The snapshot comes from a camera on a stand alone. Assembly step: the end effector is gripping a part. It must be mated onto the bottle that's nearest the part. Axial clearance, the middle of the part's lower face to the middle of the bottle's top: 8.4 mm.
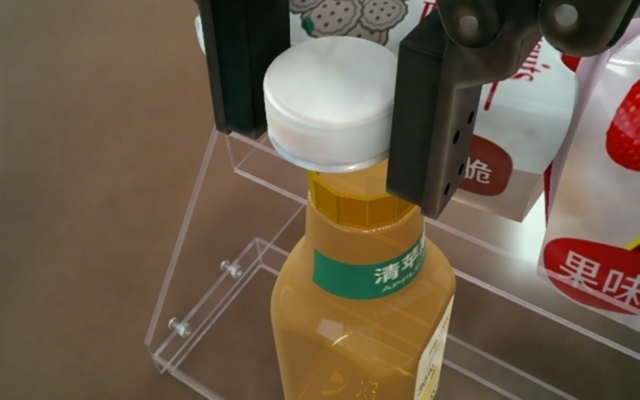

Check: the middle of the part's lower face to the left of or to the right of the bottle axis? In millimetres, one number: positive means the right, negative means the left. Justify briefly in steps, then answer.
Leading end at (337, 124), bottle at (364, 157)
Gap along the axis ≈ 8.4 mm
Pushed straight on, it lands at (337, 146)
Its miss has a component of 26.5 px to the left
Scale that way ≈ 3.48 px/mm
Offset = 26.5 / 3.48 = 7.6 mm
=> -7.6
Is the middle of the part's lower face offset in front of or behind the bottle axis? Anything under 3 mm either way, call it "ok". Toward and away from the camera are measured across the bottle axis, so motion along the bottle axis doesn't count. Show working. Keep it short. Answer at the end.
Leading end at (337, 124), bottle at (364, 157)
Gap along the axis ≈ 8.4 mm
Pushed straight on, it lands at (337, 146)
Its miss has a component of 11.3 px away from the viewer
Scale that way ≈ 2.44 px/mm
Offset = 11.3 / 2.44 = 4.6 mm
=> Behind
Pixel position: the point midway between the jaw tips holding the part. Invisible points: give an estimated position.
(335, 157)
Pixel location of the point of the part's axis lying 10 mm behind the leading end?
(336, 96)
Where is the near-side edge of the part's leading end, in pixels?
(336, 174)
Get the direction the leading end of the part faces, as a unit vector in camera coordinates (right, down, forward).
[0.04, 0.67, 0.74]
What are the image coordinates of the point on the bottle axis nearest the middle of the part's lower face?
(364, 135)
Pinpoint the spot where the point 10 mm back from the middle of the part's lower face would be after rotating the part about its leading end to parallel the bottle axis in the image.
(336, 96)
